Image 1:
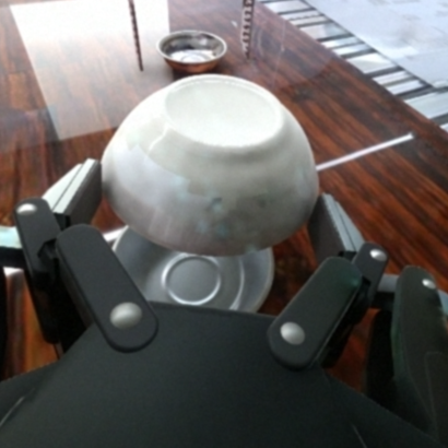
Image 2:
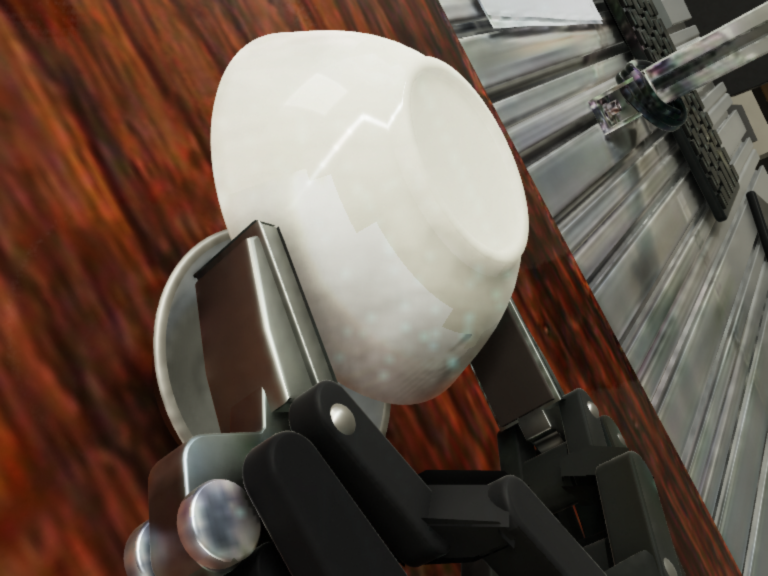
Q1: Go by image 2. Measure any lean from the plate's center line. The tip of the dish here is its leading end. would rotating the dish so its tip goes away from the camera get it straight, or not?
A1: yes
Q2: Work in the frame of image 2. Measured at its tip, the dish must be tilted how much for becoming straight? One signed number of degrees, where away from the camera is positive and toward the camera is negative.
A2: +5°
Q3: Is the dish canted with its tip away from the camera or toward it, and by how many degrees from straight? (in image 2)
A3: Tip toward the camera, 5°
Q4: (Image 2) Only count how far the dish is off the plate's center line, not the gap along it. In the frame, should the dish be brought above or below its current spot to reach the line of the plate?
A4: Below
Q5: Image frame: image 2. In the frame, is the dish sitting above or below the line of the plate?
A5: Above
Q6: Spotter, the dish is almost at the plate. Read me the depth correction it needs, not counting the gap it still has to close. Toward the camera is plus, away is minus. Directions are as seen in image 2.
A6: +19.8 mm
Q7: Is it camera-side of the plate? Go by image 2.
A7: No.
